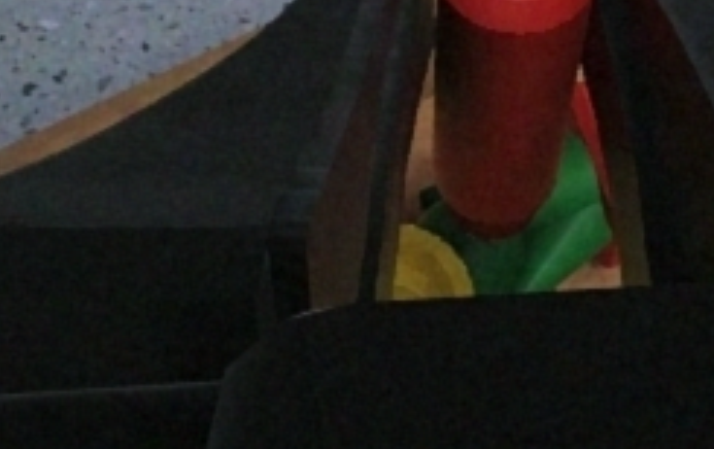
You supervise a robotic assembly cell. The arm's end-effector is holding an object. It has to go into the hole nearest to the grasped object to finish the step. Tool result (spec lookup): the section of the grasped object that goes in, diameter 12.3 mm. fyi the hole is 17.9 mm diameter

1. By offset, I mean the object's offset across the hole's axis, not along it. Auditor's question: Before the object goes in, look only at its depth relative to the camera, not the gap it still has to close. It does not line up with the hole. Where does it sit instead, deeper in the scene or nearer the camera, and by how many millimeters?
Deeper in the scene, 7.7 mm

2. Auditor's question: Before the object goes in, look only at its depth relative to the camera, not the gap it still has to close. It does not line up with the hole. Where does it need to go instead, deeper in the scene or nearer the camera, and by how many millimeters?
Nearer the camera, 7.7 mm

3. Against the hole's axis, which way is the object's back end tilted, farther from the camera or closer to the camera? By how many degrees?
0°

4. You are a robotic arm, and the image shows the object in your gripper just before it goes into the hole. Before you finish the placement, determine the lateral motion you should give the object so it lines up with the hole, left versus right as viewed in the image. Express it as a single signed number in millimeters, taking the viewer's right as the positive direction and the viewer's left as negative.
-13.3 mm
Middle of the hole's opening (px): (387, 308)
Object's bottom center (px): (491, 200)
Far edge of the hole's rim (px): (392, 239)
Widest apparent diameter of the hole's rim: 145 px
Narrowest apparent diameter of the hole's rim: 133 px
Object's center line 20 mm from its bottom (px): (500, 121)
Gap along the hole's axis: 16.0 mm
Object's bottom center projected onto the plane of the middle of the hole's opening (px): (485, 253)
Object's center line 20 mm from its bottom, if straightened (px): (501, 122)
